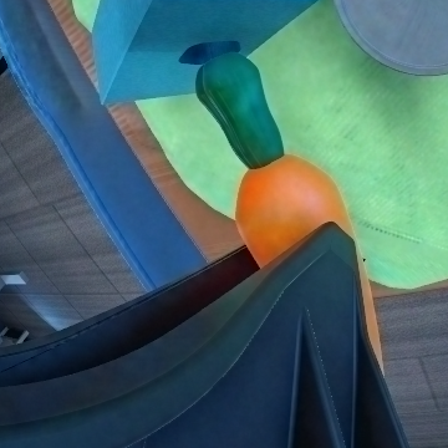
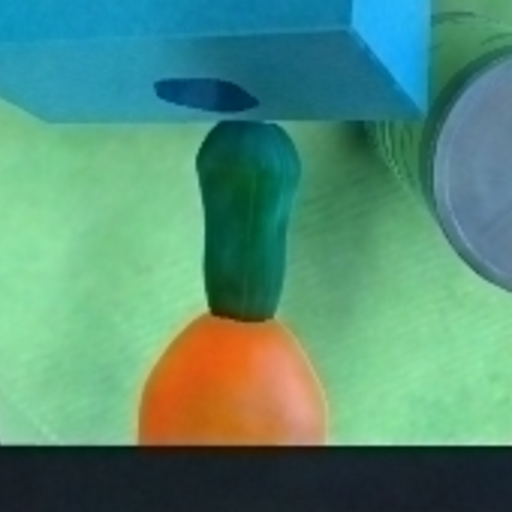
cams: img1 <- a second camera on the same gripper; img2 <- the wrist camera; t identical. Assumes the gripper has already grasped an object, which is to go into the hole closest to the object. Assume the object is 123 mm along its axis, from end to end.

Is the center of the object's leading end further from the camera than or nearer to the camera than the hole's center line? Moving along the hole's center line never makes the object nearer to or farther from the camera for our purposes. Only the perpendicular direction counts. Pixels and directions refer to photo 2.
Nearer
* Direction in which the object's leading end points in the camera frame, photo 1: [-0.42, -0.90, -0.12]
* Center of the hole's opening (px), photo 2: (206, 95)
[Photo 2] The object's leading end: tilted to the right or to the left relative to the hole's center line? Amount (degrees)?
Left, 5 deg
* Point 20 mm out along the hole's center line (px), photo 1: (224, 119)
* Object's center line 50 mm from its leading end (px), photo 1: (295, 227)
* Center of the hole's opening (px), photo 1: (209, 52)
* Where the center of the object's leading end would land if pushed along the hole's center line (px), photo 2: (253, 86)
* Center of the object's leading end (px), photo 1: (216, 58)
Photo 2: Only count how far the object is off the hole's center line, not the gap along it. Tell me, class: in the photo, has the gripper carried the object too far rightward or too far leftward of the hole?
It has carried it too far rightward.
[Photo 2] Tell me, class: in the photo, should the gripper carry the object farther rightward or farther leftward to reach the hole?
It should carry it farther leftward.
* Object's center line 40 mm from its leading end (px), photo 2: (235, 383)
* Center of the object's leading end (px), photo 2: (249, 120)
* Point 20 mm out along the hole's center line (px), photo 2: (189, 212)
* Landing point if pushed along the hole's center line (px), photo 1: (211, 38)
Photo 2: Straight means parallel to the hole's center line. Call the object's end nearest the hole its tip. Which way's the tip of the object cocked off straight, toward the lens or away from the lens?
Toward
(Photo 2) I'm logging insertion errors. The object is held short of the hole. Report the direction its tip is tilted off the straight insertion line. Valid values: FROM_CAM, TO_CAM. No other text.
TO_CAM
